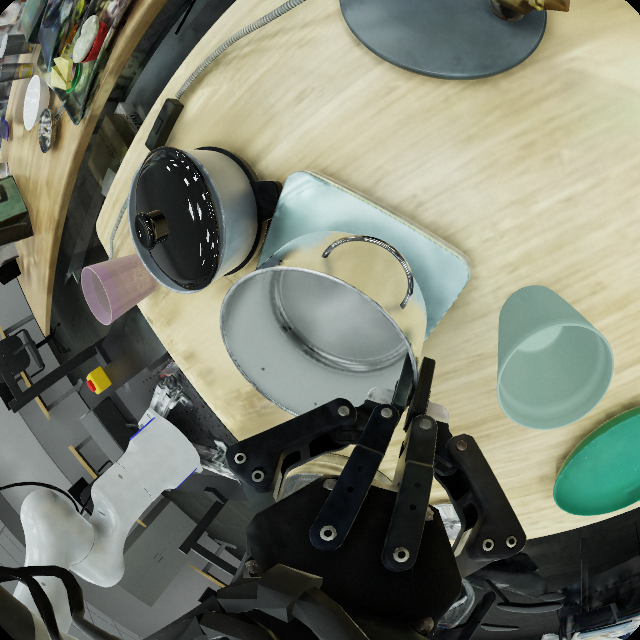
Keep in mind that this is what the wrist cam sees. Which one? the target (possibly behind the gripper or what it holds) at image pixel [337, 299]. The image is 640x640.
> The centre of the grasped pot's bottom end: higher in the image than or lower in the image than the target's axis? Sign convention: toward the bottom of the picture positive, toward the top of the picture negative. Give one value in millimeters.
-6
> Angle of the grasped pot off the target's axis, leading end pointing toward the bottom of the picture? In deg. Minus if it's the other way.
-10.1
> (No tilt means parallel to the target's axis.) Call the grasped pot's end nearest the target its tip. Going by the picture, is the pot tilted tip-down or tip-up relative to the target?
tip-up
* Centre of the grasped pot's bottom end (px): [343, 306]
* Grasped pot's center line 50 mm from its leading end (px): [314, 356]
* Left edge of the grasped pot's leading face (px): [276, 294]
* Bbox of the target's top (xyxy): [239, 165, 478, 406]
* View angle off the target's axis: 31.2 deg
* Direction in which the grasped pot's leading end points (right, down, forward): [0.39, -0.59, 0.71]
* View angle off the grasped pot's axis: 40.2 deg
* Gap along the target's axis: 21 mm
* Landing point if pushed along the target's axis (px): [353, 295]
